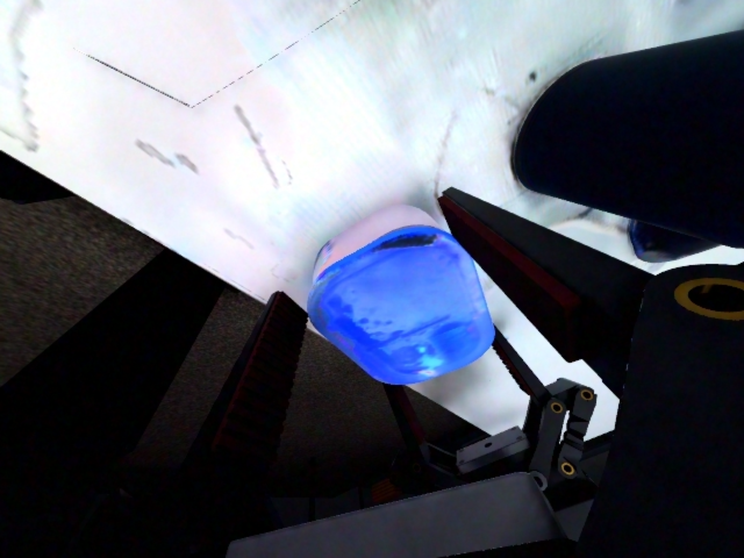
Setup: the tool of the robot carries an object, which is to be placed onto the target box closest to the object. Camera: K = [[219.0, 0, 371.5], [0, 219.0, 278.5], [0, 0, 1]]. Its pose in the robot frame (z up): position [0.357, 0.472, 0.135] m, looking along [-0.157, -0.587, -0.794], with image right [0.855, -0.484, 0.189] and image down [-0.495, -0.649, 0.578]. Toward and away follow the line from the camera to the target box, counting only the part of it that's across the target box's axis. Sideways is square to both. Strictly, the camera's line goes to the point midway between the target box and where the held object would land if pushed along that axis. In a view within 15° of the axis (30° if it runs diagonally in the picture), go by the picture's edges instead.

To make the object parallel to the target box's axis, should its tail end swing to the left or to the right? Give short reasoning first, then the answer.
Leading end at (409, 324)
10 mm back along its center line: (413, 336)
If it were straight, that would be at (415, 336)
The difference has a component of 1.5 px to the left
At about 1.59 px/mm, that's 1.5 / 1.59 = 0.9 mm
Its tail end leans asin(0.9 / 10) = 5° that way, so its leading end points to the right
Answer: Right
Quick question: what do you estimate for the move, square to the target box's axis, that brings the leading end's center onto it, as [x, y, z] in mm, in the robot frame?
[0.8, -0.2, 0.0]
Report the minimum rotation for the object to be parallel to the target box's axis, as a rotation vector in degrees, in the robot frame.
[1, 5, 0]
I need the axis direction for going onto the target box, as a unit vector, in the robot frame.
[0.00, 0.00, -1.00]
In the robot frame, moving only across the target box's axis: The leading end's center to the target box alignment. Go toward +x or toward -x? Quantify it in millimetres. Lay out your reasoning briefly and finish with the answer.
Move to the right ≈ 0.8 mm, along [0.99, -0.13, 0.00]
Move away from the viewer ≈ 0.1 mm, along [-0.13, -0.99, 0.00]
x: 0.8 × 0.99 + 0.1 × -0.13 = 0.8 mm
Answer: 0.8 mm +x
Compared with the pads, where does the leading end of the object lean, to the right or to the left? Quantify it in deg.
Hard to tell from this view: somewhere between 16° left and 13° right. A closer look or another angle would help.
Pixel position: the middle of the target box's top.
(408, 318)
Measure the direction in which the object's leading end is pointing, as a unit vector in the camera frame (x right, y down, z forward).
[-0.10, -0.61, 0.79]
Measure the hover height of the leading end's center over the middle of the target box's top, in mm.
5.6
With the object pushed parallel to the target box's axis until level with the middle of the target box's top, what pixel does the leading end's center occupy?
(407, 318)
